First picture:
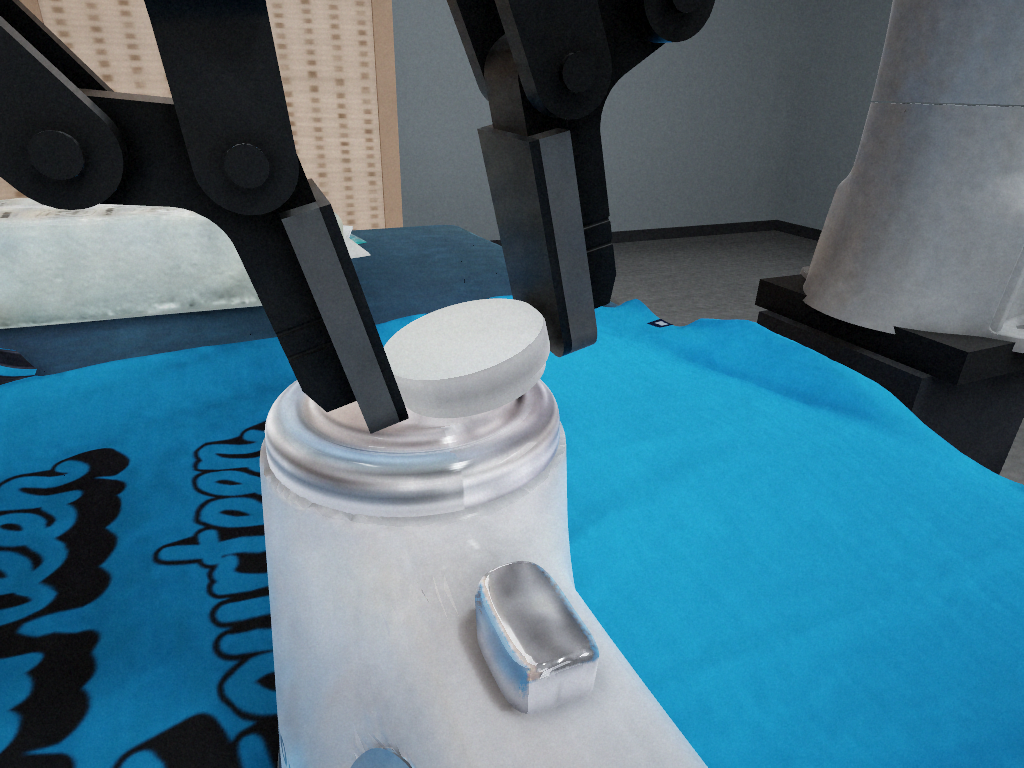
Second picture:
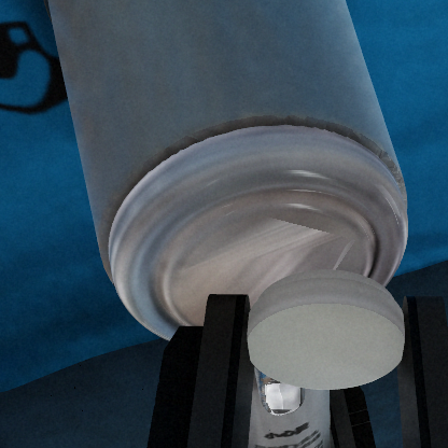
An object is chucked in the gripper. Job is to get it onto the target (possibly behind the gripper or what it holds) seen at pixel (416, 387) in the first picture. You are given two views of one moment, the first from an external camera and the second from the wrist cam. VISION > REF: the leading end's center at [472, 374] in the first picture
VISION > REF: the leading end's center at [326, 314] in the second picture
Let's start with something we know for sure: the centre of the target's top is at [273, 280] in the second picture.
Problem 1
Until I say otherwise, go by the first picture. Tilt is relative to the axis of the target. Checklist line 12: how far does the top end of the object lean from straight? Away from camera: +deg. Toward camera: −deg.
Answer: -4°
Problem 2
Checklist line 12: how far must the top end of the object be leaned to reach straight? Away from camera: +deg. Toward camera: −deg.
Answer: 4°
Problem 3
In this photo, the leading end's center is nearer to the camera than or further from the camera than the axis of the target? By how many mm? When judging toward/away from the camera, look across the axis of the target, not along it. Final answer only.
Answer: Nearer, 4.9 mm
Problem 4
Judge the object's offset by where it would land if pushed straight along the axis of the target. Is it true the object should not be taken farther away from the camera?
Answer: No
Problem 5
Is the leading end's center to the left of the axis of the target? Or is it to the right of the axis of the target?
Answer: Right
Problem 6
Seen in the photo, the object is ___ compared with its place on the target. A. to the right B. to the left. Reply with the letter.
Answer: A
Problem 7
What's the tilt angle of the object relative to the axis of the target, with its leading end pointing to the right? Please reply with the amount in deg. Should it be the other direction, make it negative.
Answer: 14
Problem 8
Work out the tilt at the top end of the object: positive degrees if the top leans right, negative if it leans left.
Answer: -14°
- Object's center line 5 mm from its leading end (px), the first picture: [466, 351]
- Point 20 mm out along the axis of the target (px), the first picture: [411, 286]
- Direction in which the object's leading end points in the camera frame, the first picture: [0.21, 0.84, 0.50]
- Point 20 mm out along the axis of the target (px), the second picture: [298, 370]
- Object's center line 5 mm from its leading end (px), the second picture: [326, 335]
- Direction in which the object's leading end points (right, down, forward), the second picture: [-0.04, -0.79, 0.62]
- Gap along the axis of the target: 4.6 mm
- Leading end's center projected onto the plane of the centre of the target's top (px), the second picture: [320, 295]
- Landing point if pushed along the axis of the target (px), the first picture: [472, 397]
